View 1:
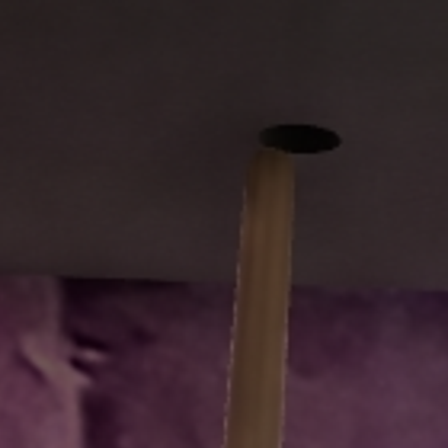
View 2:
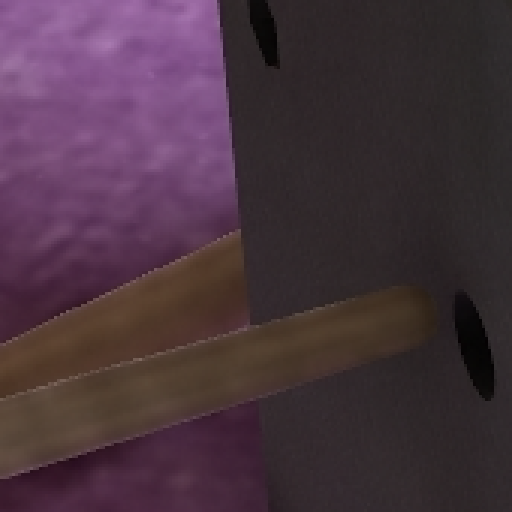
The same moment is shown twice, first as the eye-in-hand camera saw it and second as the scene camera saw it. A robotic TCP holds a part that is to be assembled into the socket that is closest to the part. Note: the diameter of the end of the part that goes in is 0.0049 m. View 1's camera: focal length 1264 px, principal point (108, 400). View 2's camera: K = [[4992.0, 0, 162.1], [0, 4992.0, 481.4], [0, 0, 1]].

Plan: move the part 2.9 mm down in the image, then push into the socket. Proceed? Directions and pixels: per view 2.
Yes. It's already straight, so go ahead.
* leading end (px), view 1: (271, 151)
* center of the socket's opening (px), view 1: (298, 139)
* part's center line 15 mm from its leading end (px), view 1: (260, 325)
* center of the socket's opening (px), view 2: (473, 345)
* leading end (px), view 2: (433, 308)
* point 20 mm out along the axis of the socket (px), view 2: (174, 429)
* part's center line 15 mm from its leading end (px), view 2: (210, 375)
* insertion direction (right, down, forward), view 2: [0.94, -0.27, 0.19]
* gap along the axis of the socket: 1.9 mm
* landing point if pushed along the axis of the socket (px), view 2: (461, 301)
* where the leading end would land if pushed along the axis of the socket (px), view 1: (273, 130)
